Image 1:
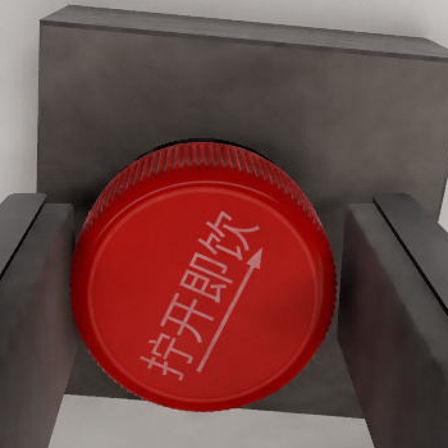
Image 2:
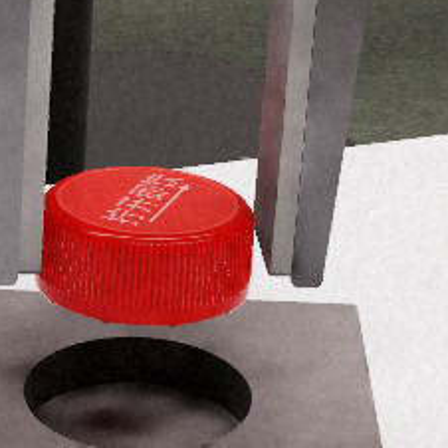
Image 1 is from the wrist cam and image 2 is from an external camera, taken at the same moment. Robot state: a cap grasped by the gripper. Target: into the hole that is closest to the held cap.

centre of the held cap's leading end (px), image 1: [202, 259]
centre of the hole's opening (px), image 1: [201, 245]
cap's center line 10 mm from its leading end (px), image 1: [203, 290]
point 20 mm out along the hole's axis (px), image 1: [200, 310]
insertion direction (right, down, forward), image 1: [0.01, -0.34, 0.94]
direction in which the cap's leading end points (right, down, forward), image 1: [-0.01, -0.28, 0.96]
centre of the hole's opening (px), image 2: [138, 392]
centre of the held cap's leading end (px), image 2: [142, 284]
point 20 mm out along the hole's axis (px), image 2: [146, 263]
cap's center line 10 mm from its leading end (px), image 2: [146, 217]
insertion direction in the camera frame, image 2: [-0.08, 0.93, 0.36]
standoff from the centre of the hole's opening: 14.6 mm
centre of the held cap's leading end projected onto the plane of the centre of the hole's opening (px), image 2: [136, 377]
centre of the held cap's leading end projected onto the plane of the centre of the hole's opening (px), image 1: [202, 218]
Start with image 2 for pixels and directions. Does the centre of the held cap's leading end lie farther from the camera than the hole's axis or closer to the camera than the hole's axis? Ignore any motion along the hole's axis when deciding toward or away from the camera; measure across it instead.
farther
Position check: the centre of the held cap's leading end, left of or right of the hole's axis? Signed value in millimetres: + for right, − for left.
-0.4
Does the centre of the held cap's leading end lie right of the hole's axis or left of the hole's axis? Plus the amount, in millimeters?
left, 0.4 mm
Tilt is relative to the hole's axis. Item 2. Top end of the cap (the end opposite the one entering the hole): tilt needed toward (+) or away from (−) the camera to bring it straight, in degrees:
4°
